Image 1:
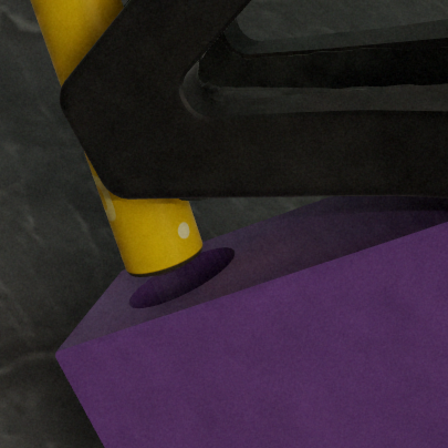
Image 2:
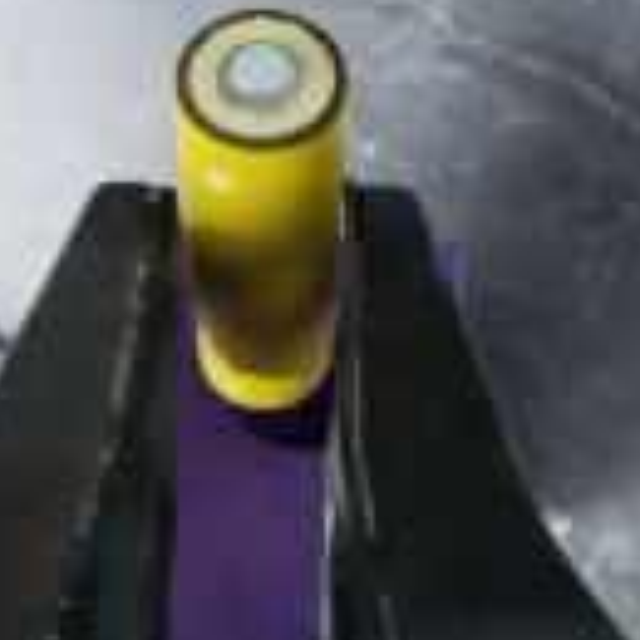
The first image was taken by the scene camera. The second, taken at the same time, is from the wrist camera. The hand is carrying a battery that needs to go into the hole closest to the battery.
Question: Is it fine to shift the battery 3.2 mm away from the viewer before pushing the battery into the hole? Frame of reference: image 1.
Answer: Not yet. Swing the battery's rear end 8 deg to the left and 3 deg away from the viewer, pivoting on its leading end. Then make that move, and push it straight in.
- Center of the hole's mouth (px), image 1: (181, 277)
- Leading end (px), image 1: (167, 266)
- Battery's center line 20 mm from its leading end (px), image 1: (115, 116)
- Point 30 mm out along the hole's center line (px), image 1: (73, 65)
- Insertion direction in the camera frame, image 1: [0.46, 0.84, 0.30]
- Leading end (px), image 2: (266, 357)
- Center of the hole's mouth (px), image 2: (308, 371)
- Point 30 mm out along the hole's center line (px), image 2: (311, 151)
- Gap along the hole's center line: 3.1 mm
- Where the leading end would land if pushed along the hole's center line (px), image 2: (266, 376)
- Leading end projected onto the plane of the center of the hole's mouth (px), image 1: (178, 287)
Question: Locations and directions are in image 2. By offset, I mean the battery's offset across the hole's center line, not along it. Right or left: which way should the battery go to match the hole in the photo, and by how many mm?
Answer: Right, 3.3 mm
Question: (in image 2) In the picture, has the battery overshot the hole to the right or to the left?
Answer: It has overshot to the left.
